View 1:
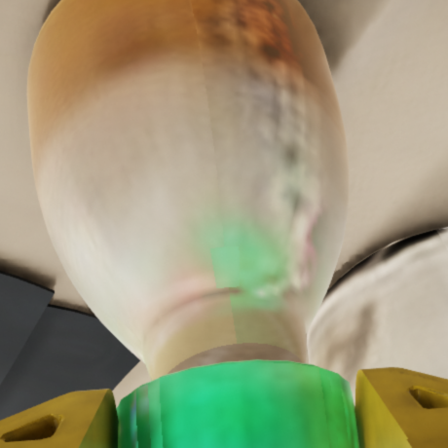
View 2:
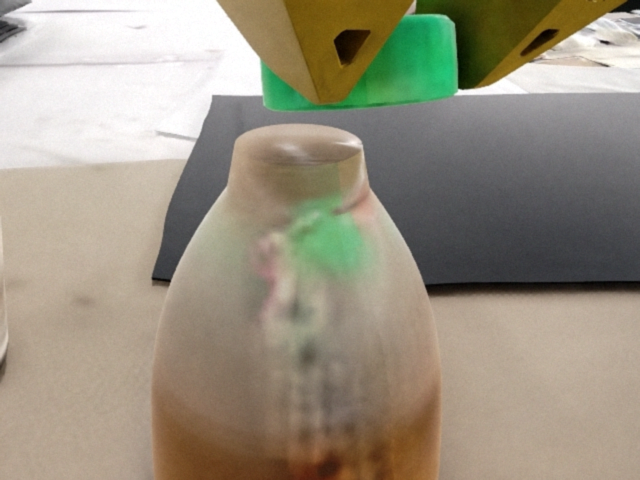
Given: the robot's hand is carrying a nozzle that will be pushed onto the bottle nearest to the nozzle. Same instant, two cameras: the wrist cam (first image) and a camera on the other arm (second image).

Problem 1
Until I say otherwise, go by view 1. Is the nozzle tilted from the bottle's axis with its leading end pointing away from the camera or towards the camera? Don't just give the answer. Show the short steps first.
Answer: If it were straight, the nozzle would be seen about 60° from end-on
It's seen about 72° from end-on
Its rear end leans 72 - 60 = 12° away from the camera, so its leading end points towards the camera
So: towards
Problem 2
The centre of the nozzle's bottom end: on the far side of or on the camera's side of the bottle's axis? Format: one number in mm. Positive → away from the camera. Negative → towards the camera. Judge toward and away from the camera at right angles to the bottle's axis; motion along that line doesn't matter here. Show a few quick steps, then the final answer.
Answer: View 1: leading end at [234, 400], bottle at [232, 387]
View 2: leading end at [359, 102], bottle at [298, 142]
Let g be the gap along the axis, d the offset away from view 1's camera, and s the offset to the right in view 1
s ≈ -0.1 mm
In view 1 it looks 1.7 mm out along the axis: 0.85 g + 0.52 d = 1.7
In view 2 it looks 10.1 mm across the axis (right is positive): -0.68 d - 0.73 s = 10.1
Solving: g = 11.0 mm, d = -14.7 mm
So: -14.7
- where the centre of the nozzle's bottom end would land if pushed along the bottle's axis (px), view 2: [356, 163]
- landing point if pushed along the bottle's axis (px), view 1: [222, 335]
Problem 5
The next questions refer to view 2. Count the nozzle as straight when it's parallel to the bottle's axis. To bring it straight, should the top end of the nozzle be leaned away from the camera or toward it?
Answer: Lean it 12 degrees toward the camera.
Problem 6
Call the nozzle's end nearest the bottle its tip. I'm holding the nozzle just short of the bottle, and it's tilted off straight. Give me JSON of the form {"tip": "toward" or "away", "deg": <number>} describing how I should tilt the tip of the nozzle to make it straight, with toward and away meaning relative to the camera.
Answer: {"tip": "away", "deg": 12}
